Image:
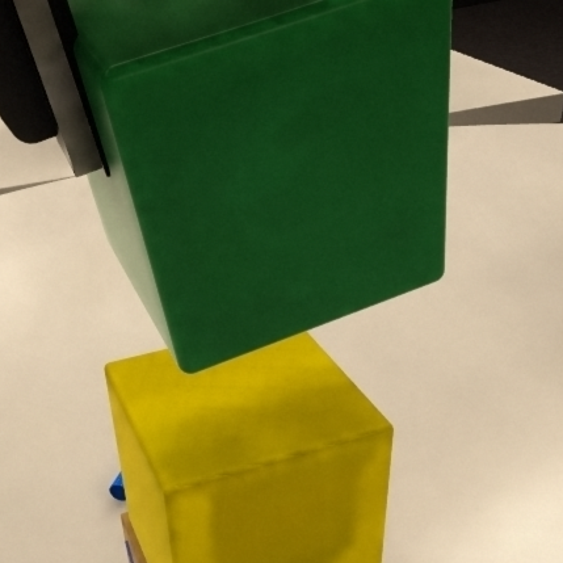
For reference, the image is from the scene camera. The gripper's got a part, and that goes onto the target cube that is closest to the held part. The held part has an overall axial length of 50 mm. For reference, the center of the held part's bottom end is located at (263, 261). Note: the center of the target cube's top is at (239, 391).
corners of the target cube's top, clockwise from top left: (101, 361), (295, 315), (398, 426), (164, 492)
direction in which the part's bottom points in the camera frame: [0.16, 0.71, 0.69]
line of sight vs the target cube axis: 55°
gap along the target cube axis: 33.2 mm
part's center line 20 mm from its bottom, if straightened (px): (261, 156)
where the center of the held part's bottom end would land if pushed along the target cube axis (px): (267, 405)
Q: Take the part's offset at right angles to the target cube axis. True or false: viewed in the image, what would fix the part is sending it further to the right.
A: False
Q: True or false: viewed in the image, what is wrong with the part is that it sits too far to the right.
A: True
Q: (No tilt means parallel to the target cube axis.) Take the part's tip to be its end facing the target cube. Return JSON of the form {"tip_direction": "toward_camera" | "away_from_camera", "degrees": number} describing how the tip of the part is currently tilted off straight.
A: {"tip_direction": "away_from_camera", "degrees": 7}
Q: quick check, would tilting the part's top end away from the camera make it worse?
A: no
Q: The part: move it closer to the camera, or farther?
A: Farther
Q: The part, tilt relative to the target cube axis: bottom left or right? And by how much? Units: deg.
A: 7° right
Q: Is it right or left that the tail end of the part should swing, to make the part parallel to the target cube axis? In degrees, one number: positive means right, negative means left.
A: 7
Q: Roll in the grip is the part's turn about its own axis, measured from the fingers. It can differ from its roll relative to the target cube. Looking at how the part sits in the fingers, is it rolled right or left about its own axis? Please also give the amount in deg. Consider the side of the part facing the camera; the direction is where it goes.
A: 2° right
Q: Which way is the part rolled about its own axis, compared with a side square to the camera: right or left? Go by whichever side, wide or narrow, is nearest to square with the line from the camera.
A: right
